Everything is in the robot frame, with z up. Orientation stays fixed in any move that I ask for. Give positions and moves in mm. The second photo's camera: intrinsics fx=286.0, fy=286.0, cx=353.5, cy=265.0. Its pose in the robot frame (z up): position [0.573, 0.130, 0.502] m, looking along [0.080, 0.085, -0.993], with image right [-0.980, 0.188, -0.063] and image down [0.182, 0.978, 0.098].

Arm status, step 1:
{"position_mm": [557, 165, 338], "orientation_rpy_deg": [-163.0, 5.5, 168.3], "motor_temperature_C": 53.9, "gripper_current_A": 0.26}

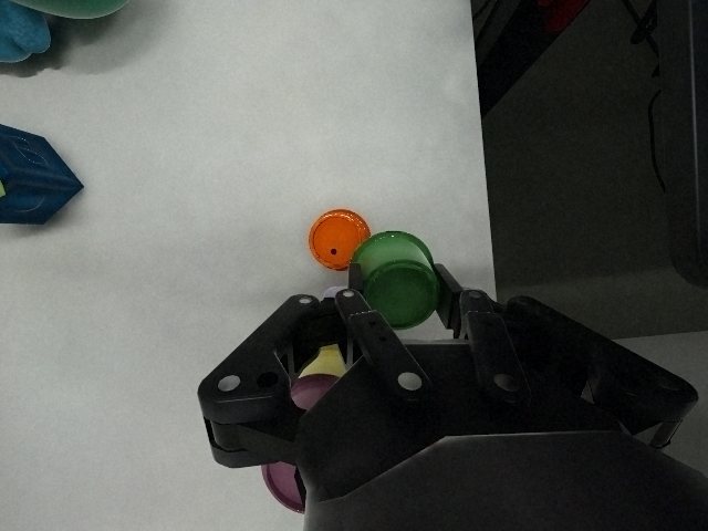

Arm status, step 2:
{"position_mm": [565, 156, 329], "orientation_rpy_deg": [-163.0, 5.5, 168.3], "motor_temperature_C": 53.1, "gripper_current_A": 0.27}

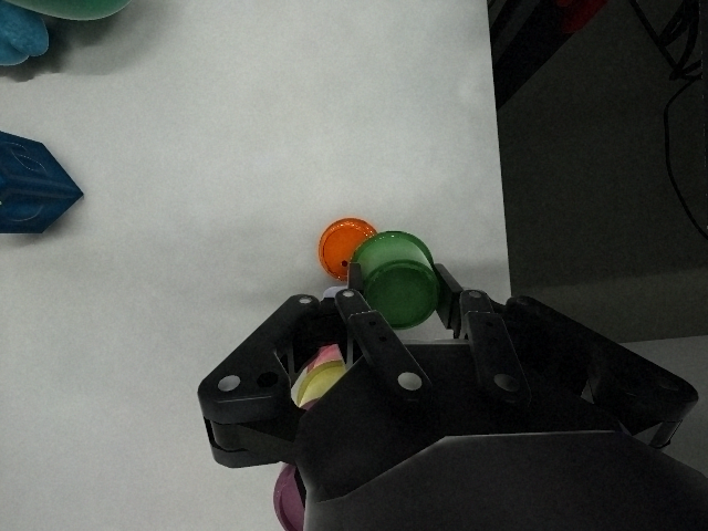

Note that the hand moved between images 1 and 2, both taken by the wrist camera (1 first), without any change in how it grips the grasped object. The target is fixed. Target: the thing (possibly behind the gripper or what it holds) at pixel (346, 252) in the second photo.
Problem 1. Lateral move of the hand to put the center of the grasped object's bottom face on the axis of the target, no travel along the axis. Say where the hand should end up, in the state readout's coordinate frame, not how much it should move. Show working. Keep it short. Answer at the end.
Now at [565, 156, 329]
Move by [27, -17, 0]
x: 565 + 27 = 592
y: 156 - 17 = 139
z: 329 + 0 = 329
Final answer: [592, 139, 329]

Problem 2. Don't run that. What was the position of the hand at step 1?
[557, 165, 338]

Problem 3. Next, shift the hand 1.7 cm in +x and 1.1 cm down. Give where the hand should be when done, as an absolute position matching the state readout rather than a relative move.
[582, 156, 318]

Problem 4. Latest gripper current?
0.27 A
